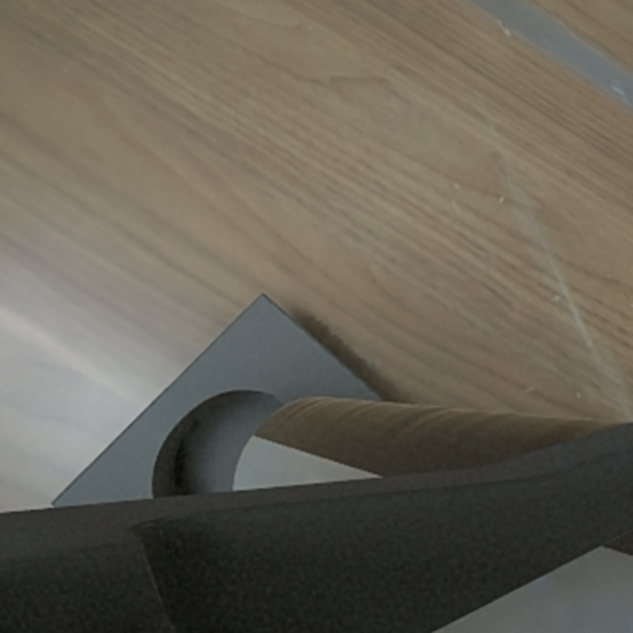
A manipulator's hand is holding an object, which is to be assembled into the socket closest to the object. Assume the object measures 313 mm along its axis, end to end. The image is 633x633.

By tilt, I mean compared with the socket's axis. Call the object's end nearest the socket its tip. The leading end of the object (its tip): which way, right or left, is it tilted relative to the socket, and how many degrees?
Left, 19°
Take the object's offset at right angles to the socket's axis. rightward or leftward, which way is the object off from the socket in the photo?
rightward
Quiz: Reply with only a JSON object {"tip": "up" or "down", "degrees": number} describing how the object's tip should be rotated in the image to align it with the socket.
{"tip": "down", "degrees": 3}
